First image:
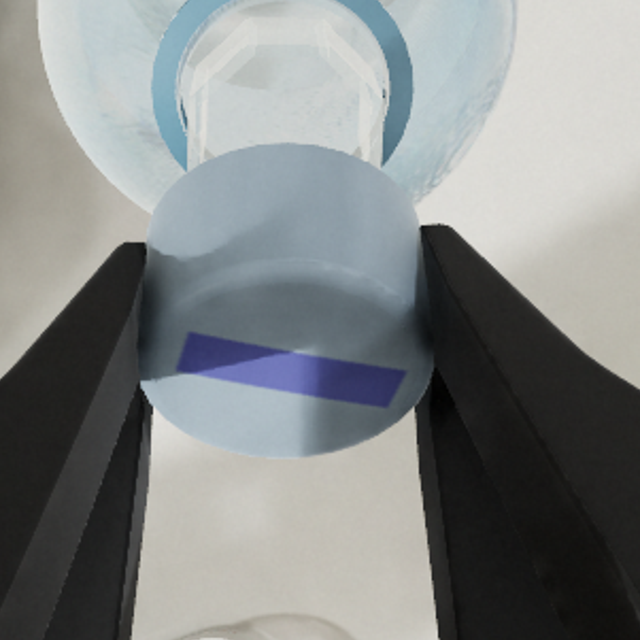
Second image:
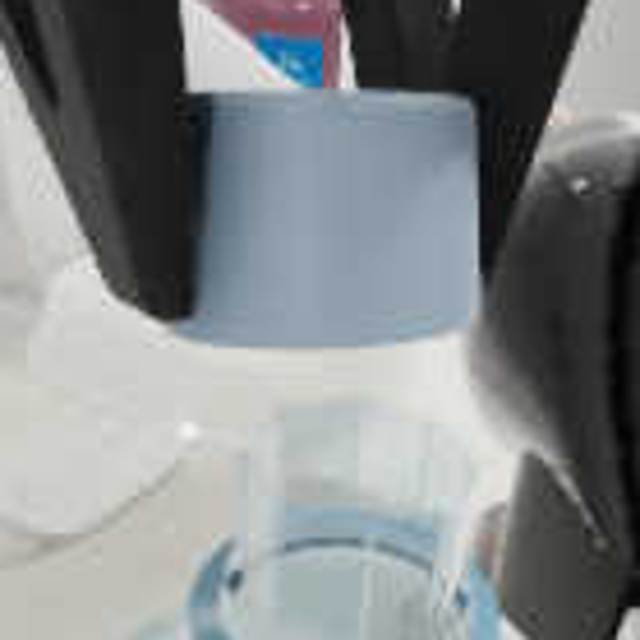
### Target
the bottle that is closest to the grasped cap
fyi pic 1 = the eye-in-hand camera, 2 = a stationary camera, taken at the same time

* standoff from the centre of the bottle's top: 9.0 mm

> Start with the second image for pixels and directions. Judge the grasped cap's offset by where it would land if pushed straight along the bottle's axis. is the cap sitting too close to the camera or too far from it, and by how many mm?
too far from the camera, 8.6 mm

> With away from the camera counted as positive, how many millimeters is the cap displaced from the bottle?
8.6 mm
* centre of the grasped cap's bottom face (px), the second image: (324, 317)

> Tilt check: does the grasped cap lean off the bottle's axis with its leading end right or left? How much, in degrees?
right, 7.9°

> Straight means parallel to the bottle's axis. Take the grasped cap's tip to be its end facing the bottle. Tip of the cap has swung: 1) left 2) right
2
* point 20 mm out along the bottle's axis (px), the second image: (382, 237)
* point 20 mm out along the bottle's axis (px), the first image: (289, 208)

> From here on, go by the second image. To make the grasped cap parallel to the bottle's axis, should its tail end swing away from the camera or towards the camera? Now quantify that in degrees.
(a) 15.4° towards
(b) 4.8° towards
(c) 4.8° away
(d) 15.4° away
a

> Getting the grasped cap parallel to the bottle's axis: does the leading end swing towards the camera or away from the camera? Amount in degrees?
away, 15.4°
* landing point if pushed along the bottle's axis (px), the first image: (282, 219)
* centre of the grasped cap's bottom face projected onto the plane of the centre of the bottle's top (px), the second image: (320, 403)
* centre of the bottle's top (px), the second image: (362, 457)
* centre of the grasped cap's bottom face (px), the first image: (284, 252)
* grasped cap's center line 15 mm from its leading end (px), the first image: (285, 357)
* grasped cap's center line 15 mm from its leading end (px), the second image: (310, 130)
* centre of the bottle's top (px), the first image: (285, 138)

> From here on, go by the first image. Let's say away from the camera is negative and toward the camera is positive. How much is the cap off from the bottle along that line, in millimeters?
-9.6 mm

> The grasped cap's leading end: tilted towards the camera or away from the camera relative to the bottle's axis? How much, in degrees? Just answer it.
towards, 17.3°

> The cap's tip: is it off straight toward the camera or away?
Toward, by 17.3°.
